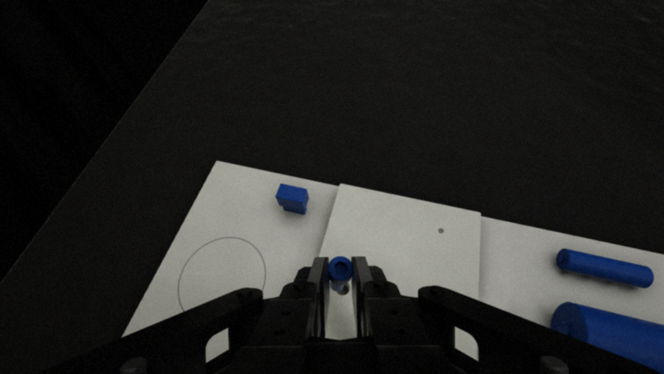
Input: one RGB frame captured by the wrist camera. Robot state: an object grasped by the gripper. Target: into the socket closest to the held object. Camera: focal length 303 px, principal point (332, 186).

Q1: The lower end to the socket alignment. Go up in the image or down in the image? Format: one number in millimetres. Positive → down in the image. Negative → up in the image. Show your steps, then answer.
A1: Lower end at (336, 284), socket at (342, 287)
Gap along the axis ≈ 26.6 mm
Pushed straight in, it lands at (337, 293)
Its miss has a component of 5.5 px down in the image
Scale that way ≈ 1.63 px/mm
Offset = 5.5 / 1.63 = 3.4 mm
=> -3.4

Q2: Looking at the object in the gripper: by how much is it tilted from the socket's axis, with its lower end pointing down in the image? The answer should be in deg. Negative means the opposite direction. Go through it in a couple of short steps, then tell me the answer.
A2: Lower end at (336, 284)
20 mm back along its center line: (339, 272)
If it were straight, that would be at (335, 276)
The difference has a component of 3.7 px up in the image
At about 2.01 px/mm, that's 3.7 / 2.01 = 1.8 mm
Its tail end leans asin(1.8 / 20) = 5° that way, so its lower end points down in the image
=> +5

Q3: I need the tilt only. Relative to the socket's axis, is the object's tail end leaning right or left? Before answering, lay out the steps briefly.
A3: Lower end at (336, 284)
20 mm back along its center line: (339, 272)
If it were straight, that would be at (335, 276)
The difference has a component of 4.1 px right
At about 1.99 px/mm, that's 4.1 / 1.99 = 2.1 mm
Its tail end leans asin(2.1 / 20) = 6° that way, so its lower end points left
=> Right

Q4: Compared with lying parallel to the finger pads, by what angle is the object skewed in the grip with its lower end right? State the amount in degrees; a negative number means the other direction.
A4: -5

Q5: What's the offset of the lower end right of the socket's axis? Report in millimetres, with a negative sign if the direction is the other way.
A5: -2.9

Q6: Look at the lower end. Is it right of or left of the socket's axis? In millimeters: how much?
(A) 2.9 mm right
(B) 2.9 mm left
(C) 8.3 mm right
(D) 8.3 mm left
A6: B

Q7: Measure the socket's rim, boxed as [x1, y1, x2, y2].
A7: [335, 280, 349, 295]

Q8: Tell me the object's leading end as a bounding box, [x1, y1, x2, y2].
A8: [329, 277, 343, 291]

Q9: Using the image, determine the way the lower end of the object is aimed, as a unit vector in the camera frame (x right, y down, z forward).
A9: [-0.06, 0.57, 0.82]
